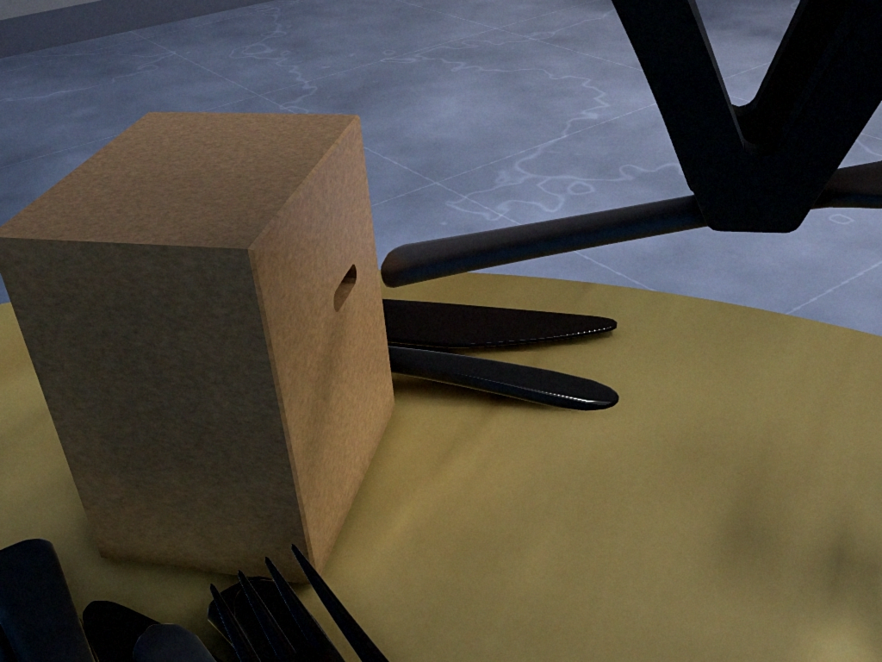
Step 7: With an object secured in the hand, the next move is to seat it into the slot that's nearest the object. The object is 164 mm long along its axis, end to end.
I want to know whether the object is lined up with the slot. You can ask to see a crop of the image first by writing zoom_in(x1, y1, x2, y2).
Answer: zoom_in(200, 10, 670, 480)
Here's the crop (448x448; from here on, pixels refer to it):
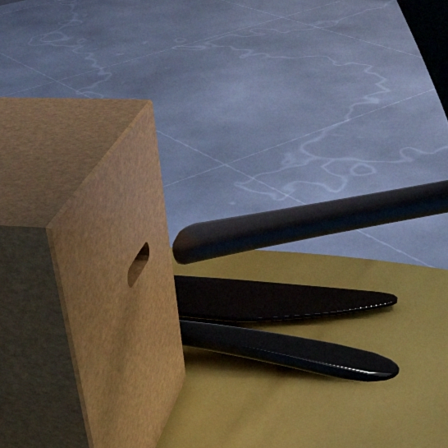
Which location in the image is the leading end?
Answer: (179, 245)
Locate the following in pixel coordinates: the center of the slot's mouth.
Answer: (138, 264)
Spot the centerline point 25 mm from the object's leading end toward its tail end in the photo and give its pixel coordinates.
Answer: (294, 224)
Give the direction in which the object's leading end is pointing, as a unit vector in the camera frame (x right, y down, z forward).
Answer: [-0.93, 0.14, 0.35]
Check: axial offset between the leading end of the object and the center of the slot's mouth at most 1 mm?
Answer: no
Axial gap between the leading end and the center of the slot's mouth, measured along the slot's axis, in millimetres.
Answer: 9.7 mm
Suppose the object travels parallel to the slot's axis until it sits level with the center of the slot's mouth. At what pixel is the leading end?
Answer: (134, 243)
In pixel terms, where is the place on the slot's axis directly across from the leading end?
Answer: (182, 266)
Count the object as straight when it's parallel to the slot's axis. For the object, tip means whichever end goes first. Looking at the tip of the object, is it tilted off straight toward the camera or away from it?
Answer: Away
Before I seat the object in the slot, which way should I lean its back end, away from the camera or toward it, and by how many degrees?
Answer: Away from the camera, by 7 degrees.
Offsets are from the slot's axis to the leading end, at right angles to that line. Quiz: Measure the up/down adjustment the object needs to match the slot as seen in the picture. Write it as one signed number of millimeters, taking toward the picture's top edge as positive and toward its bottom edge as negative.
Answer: -4.4 mm
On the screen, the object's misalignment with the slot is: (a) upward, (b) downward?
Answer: (a) upward
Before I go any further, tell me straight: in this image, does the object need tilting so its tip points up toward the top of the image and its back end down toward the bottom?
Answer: Yes
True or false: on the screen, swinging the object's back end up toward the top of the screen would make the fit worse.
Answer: True
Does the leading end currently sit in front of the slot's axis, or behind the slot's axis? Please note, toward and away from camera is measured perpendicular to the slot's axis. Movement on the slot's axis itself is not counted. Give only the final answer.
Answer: in front
